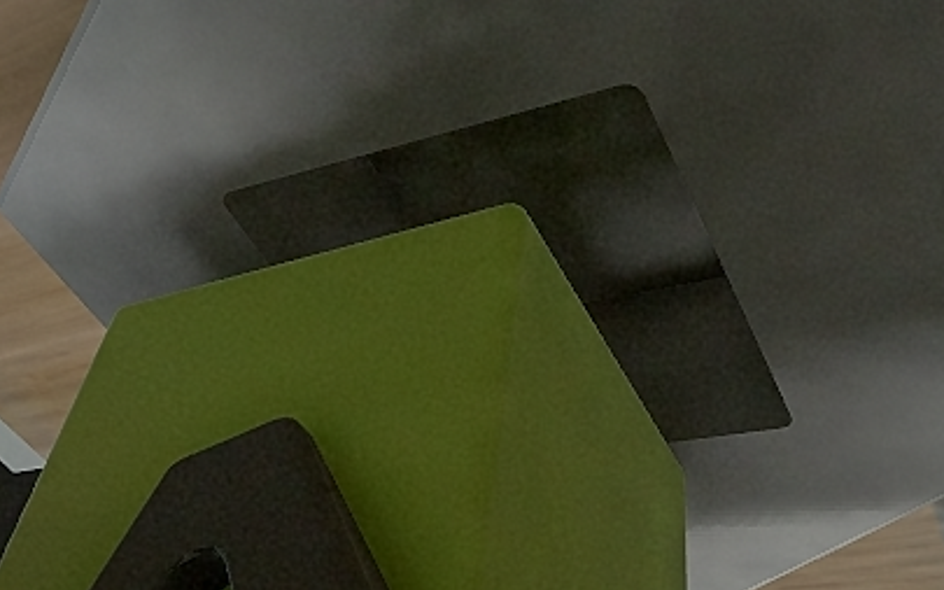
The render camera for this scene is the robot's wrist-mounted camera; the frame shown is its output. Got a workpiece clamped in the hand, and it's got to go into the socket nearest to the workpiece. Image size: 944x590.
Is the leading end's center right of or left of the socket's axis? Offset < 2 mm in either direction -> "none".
left

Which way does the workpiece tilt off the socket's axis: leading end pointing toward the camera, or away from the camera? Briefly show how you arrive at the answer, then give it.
Leading end at [415, 391]
20 mm back along its center line: [389, 527]
If it were straight, that would be at [370, 519]
The difference has a component of 2.6 px away from the camera
At about 4.45 px/mm, that's 2.6 / 4.45 = 0.6 mm
Its tail end leans asin(0.6 / 20) = 2° that way, so its leading end points toward the camera
Final answer: toward

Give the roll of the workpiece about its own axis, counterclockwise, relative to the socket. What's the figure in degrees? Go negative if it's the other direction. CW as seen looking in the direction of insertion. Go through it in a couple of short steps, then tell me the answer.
Across its leading end, its midline runs from [240, 428] to [614, 349]
Matched to the socket, that would run from [243, 430] to [612, 346]
So it's rolled about 1° clockwise
Final answer: -1

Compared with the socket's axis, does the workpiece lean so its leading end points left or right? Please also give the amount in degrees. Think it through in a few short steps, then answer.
Leading end at [415, 391]
20 mm back along its center line: [389, 527]
If it were straight, that would be at [370, 519]
The difference has a component of 20.2 px right
At about 8.34 px/mm, that's 20.2 / 8.34 = 2.4 mm
Its tail end leans asin(2.4 / 20) = 7° that way, so its leading end points left
Final answer: left, 7 deg

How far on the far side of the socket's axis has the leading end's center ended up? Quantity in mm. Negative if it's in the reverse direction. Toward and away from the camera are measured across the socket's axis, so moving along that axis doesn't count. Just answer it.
12.4

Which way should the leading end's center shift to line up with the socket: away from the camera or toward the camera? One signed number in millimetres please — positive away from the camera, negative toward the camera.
-12.4

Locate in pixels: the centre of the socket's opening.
[512, 313]

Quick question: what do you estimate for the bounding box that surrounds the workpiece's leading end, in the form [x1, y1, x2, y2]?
[113, 193, 688, 528]

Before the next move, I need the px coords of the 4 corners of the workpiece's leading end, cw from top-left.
[113, 302], [520, 193], [688, 471], [342, 528]

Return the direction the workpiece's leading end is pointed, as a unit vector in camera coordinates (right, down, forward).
[0.09, -0.69, 0.72]

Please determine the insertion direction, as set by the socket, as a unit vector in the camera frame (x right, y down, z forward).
[0.20, -0.64, 0.74]

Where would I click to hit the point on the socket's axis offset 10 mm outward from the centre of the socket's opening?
[496, 371]

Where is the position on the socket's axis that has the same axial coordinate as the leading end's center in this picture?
[500, 355]

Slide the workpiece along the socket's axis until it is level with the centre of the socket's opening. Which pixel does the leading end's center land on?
[430, 350]
